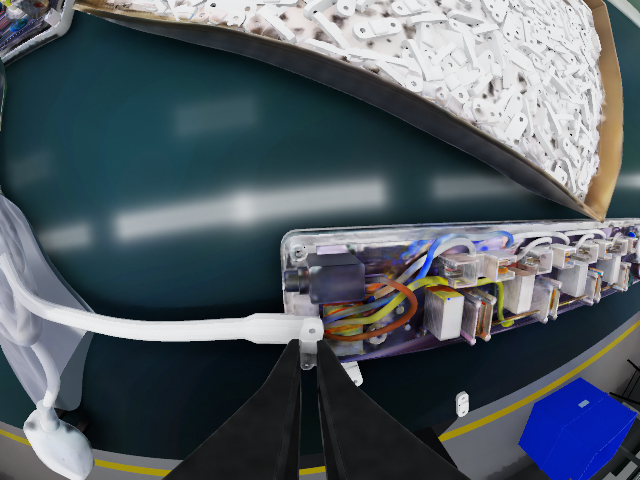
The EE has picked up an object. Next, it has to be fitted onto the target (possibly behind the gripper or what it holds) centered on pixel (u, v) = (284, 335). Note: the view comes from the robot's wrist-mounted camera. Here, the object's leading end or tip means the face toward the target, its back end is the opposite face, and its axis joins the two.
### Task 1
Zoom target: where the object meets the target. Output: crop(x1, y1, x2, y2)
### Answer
crop(220, 240, 400, 420)
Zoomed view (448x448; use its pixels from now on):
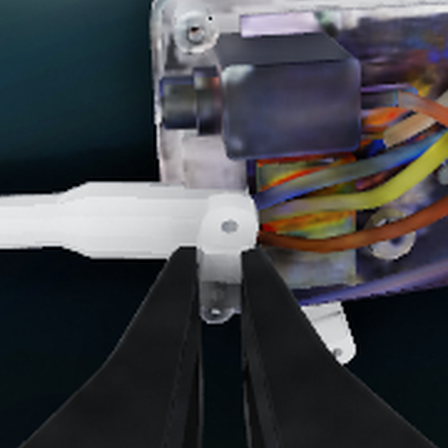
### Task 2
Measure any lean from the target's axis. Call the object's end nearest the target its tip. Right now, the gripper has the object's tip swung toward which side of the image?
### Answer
Right
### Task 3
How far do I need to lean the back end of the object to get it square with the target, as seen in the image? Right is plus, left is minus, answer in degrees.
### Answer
6°
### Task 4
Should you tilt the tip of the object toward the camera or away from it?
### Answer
away
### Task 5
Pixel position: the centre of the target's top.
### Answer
(161, 236)
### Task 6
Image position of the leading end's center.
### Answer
(223, 247)
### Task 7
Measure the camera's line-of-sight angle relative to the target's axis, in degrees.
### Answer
27
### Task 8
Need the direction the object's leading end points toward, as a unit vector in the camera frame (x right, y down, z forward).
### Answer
[-0.04, -0.42, 0.91]
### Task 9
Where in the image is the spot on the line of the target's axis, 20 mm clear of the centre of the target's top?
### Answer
(164, 306)
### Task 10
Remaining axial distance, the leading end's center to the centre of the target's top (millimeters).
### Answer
5.2 mm
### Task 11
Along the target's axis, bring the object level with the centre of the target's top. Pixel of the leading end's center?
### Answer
(219, 232)
